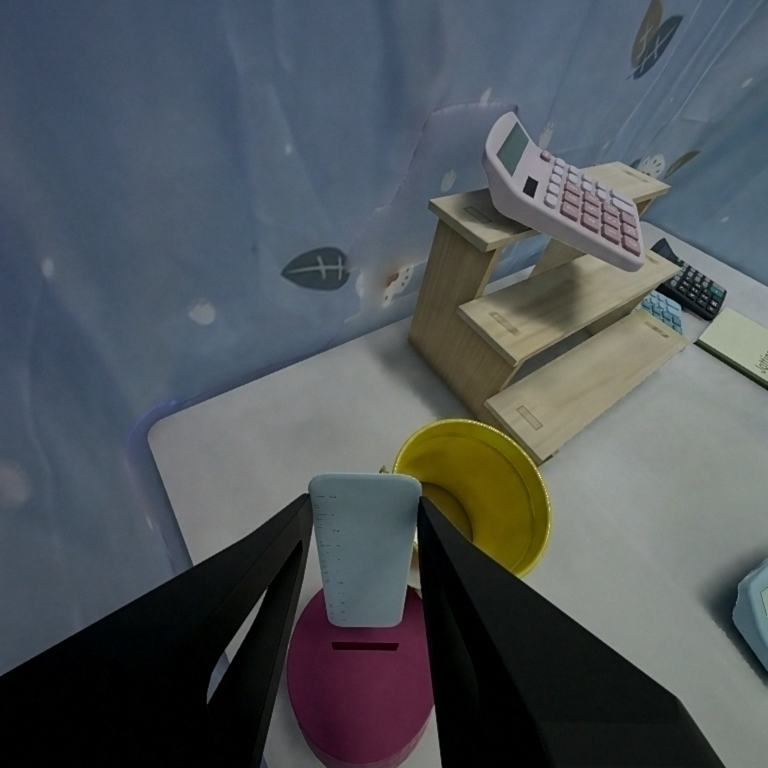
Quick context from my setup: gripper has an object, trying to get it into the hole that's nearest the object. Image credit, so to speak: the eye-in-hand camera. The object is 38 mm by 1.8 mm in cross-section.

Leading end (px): (364, 626)
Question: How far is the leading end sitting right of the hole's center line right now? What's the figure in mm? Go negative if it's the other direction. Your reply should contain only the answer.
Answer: 0
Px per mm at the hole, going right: 1.7
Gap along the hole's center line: 33 mm
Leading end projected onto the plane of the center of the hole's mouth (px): (365, 652)
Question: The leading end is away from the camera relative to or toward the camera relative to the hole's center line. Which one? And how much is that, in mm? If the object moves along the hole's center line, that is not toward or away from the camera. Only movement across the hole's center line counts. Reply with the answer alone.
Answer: Toward, 3 mm
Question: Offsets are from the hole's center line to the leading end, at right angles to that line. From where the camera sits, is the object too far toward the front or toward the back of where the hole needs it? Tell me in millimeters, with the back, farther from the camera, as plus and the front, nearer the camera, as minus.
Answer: -3 mm
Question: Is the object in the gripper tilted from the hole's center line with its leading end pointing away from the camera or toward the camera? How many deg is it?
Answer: Away, 3°
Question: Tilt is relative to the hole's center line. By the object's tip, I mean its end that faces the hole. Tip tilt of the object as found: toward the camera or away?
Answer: As found, the tip is tilted 3° away from the camera.
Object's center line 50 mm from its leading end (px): (364, 580)
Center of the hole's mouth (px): (364, 646)
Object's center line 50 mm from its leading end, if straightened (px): (363, 574)
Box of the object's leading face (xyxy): [335, 623, 393, 628]
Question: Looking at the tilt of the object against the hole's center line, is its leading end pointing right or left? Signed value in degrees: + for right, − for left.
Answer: -1
